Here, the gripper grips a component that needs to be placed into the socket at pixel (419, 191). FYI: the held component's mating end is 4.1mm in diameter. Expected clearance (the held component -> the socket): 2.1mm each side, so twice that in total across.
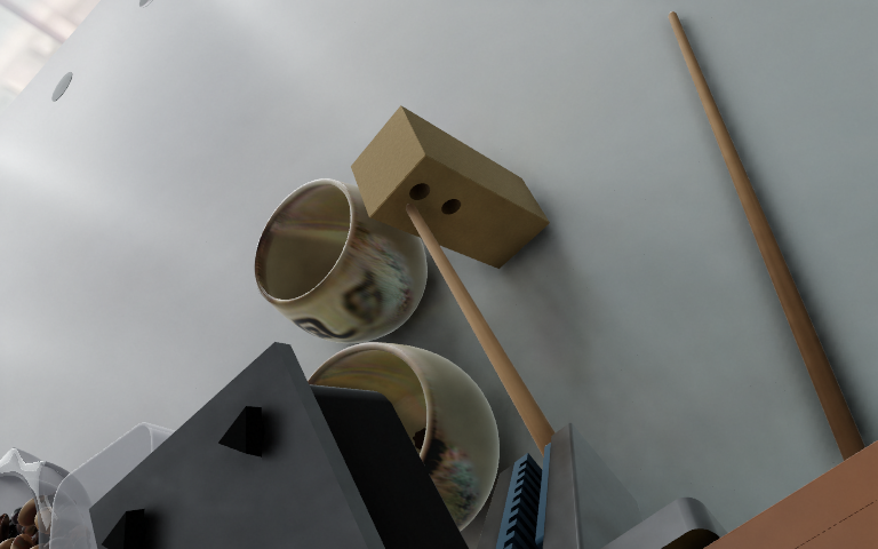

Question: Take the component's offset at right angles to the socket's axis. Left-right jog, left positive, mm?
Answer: -5.9 mm
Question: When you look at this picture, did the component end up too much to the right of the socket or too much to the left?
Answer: left
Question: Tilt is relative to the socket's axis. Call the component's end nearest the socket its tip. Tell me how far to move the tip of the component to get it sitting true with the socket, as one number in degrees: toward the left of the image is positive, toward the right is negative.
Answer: -5°
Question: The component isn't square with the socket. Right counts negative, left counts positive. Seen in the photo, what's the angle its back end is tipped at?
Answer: -5°
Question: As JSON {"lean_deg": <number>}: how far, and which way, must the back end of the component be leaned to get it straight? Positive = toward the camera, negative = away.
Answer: {"lean_deg": -6}
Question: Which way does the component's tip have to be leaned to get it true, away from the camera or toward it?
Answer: Toward
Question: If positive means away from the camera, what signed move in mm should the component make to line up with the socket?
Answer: -2.2 mm
